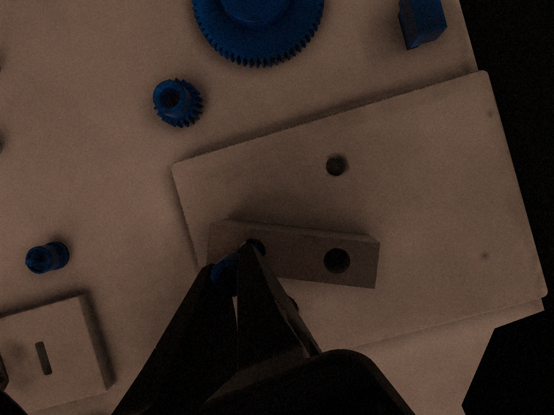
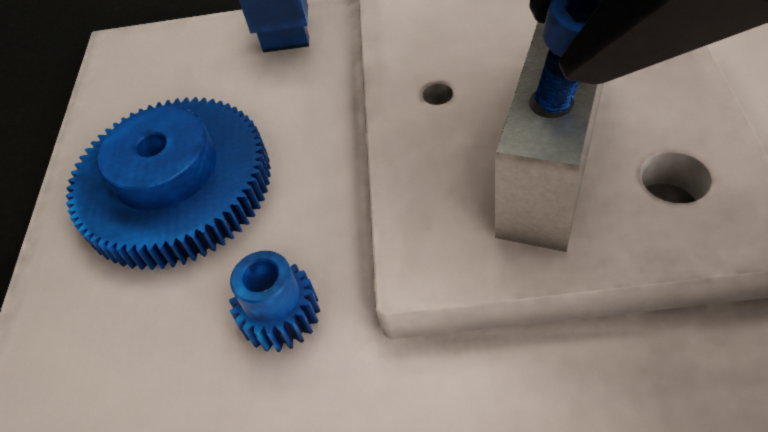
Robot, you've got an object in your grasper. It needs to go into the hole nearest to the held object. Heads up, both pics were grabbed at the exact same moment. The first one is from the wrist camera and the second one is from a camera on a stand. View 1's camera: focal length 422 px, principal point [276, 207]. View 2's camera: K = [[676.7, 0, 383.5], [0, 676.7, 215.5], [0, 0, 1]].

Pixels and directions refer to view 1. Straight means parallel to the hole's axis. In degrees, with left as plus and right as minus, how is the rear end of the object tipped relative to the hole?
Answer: +7°
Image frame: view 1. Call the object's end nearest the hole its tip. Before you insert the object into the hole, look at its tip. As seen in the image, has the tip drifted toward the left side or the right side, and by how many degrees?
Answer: The right side, 7 degrees
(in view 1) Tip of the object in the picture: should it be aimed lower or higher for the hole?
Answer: lower
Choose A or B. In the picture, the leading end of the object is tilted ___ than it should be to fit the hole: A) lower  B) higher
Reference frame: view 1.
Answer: B
